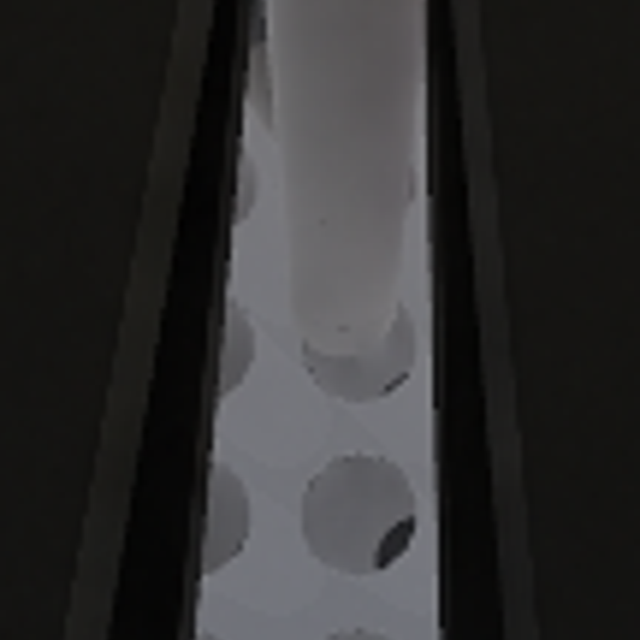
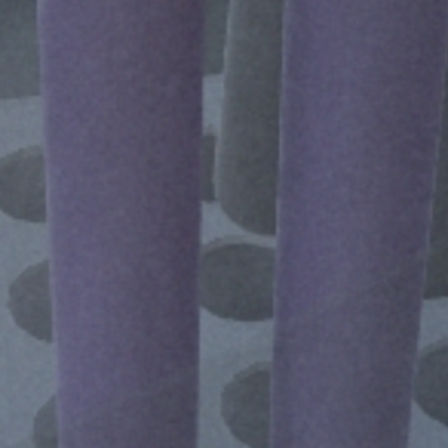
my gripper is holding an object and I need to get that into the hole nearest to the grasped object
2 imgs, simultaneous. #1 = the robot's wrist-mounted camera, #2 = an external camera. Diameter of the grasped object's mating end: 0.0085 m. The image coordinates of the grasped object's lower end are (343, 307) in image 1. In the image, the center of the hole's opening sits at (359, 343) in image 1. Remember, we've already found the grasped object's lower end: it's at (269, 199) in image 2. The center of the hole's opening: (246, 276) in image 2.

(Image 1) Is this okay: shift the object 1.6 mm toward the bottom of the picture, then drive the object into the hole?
No. Swing the object's top 8.9 deg to the left, pivoting on its lower end. Then make that move, and push it straight in.
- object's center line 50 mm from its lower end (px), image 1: (345, 151)
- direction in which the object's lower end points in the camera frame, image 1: [-0.03, 0.37, 0.93]
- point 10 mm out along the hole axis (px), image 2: (250, 178)
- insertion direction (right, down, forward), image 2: [0.06, 0.77, 0.63]
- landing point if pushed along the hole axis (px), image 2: (265, 272)
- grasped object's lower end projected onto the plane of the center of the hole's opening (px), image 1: (356, 324)
